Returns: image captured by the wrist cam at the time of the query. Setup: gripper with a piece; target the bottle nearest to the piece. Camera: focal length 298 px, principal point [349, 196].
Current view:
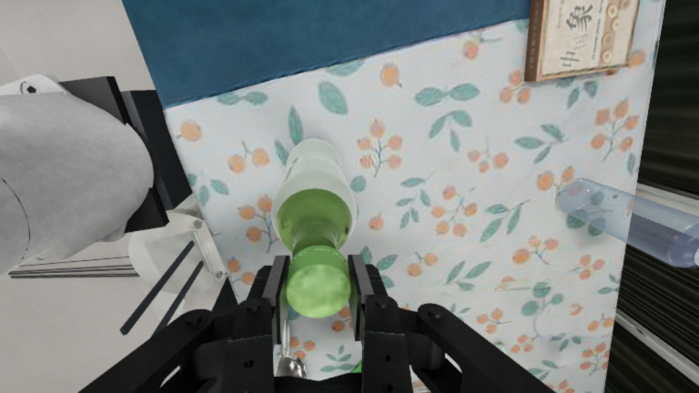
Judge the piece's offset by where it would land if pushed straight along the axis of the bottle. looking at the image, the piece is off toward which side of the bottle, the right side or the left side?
the right side
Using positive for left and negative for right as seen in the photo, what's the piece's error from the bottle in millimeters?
-1.9 mm
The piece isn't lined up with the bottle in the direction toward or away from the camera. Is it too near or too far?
Too near
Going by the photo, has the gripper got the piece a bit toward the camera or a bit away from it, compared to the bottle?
A bit toward the camera, 2.1 mm.
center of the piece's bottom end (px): [318, 271]
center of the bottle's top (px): [314, 255]
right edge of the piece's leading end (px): [348, 270]
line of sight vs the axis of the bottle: 31°
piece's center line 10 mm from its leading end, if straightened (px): [319, 283]
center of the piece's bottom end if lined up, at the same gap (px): [315, 275]
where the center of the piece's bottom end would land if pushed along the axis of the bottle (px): [318, 251]
